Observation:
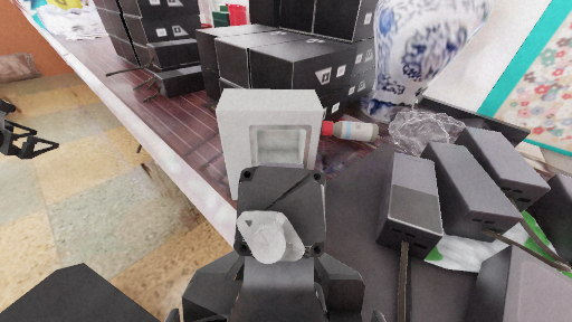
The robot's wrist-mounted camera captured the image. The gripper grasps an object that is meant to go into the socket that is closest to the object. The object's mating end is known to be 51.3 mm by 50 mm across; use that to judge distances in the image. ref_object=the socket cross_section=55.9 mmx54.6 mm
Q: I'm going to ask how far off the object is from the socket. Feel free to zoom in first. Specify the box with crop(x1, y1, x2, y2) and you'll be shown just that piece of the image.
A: crop(210, 120, 340, 250)
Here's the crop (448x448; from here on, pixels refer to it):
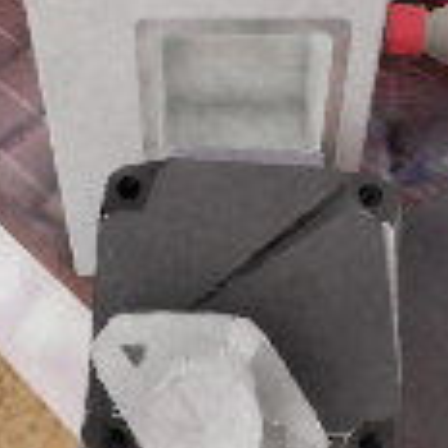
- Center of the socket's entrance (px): (242, 103)
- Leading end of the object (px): (242, 193)
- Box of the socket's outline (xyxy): [152, 32, 334, 166]
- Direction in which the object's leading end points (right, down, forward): [0.00, -0.71, 0.71]
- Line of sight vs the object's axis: 49°
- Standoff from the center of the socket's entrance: 8.7 mm
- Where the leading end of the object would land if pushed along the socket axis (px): (241, 176)
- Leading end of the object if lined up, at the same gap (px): (243, 119)
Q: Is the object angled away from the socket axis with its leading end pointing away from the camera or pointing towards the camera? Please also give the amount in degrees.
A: Towards, 5°
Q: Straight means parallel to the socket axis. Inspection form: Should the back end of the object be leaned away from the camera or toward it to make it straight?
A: The back end should be leaned 5° toward the camera.
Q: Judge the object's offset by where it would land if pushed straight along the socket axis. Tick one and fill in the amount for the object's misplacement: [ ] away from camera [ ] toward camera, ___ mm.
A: Away from camera, 33.0 mm
